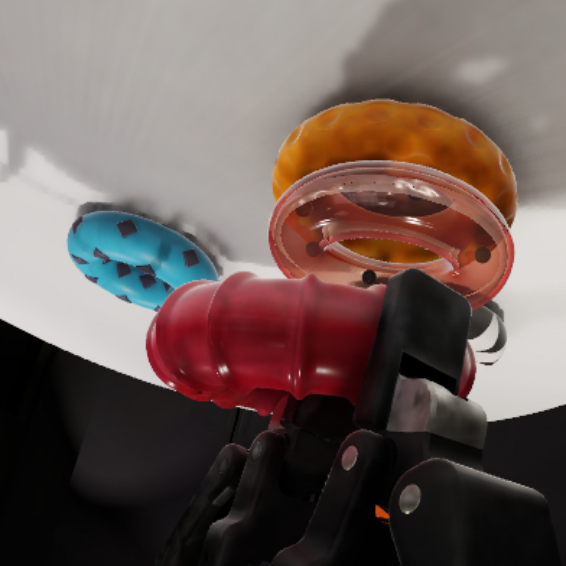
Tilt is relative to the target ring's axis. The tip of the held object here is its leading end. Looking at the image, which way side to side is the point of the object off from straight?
Left
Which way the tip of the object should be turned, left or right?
It should be turned to the right.
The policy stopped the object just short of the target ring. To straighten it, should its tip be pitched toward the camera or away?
Its tip should be pitched away from the camera.
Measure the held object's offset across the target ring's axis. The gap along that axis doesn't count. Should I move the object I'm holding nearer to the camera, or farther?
I should move it farther.
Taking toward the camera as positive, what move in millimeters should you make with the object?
-3 mm
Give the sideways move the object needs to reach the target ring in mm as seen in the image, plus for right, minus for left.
+19 mm
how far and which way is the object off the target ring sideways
19 mm left
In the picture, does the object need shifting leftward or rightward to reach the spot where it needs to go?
It needs shifting rightward.
